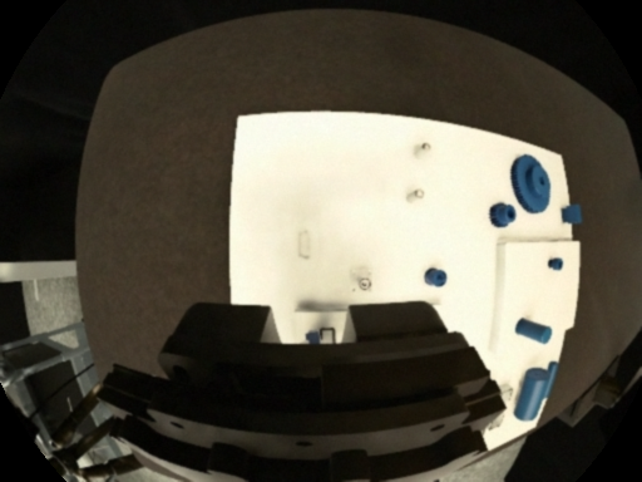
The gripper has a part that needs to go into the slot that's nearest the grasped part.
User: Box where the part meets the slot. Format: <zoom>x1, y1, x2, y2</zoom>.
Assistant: <zoom>250, 260, 380, 390</zoom>
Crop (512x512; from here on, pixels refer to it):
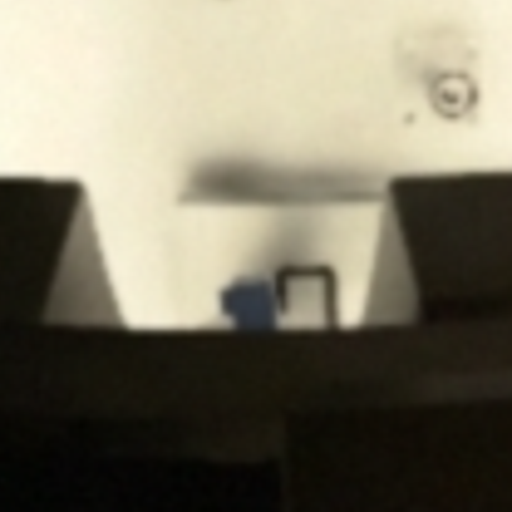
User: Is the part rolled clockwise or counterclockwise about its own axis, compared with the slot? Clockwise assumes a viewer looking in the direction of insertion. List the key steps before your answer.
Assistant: Across its leading end, its midline runs from (239, 323) to (274, 317)
Matched to the slot, that would run from (239, 320) to (274, 320)
So it's rolled about 9° counterclockwise
Answer: counterclockwise
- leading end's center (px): (256, 320)
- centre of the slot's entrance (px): (306, 323)
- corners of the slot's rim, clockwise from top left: (286, 277), (326, 276), (326, 367), (286, 368)
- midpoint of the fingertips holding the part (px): (253, 332)
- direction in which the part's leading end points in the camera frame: [-0.03, 0.09, 1.00]
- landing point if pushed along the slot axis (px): (257, 313)
